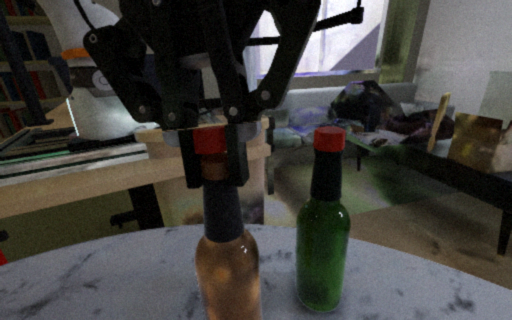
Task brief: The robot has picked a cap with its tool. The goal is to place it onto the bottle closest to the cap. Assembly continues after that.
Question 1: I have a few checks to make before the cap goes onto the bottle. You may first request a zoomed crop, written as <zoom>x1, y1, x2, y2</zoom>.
<zoom>170, 90, 270, 190</zoom>
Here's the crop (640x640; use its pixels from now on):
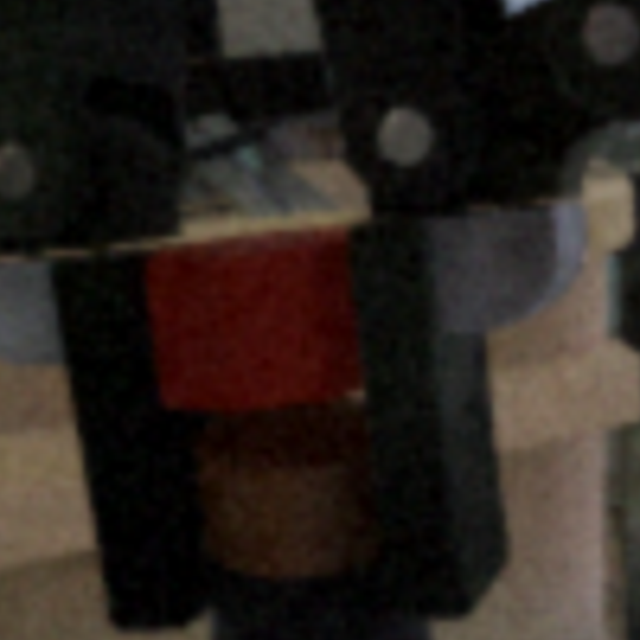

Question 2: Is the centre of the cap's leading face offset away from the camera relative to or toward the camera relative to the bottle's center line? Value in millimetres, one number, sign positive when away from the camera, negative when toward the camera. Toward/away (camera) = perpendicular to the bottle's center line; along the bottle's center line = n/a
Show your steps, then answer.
Leading end at (287, 382), bottle at (298, 430)
Gap along the axis ≈ 4.4 mm
Pushed straight on, it lands at (292, 424)
Its miss has a component of 6.1 px away from the camera
Scale that way ≈ 3.56 px/mm
Offset = 6.1 / 3.56 = 1.7 mm
So: +1.7

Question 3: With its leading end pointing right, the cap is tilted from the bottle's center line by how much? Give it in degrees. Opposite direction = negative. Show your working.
Leading end at (287, 382)
10 mm back along its center line: (272, 282)
If it were straight, that would be at (276, 285)
The difference has a component of 3.3 px left
At about 10.52 px/mm, that's 3.3 / 10.52 = 0.3 mm
Its top leans asin(0.3 / 10) = 2° that way, so its leading end points right
So: +2

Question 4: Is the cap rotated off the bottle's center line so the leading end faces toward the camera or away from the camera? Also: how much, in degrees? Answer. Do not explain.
toward, 8 degrees

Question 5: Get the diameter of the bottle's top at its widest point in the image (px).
208 px

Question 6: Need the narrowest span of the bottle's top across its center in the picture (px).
73 px

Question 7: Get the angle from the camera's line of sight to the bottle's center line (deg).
69 degrees

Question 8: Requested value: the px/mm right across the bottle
10.3

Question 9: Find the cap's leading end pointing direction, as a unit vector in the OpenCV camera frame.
[0.10, 0.96, 0.25]

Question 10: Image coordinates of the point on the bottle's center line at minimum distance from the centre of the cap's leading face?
(293, 388)

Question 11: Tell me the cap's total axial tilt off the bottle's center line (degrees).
8 degrees
